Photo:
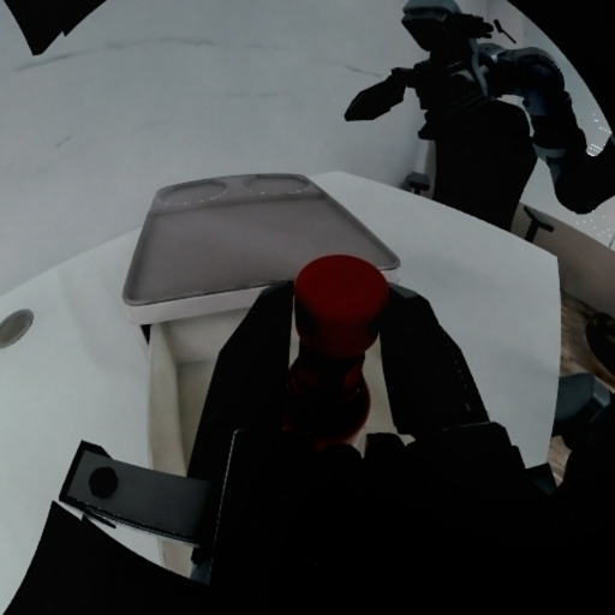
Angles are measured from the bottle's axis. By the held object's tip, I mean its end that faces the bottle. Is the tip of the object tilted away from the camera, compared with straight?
Yes
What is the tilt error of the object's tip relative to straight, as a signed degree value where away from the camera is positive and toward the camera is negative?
+11°
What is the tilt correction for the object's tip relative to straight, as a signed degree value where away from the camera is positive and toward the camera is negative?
-11°
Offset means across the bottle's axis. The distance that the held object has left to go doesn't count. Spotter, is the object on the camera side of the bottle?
No
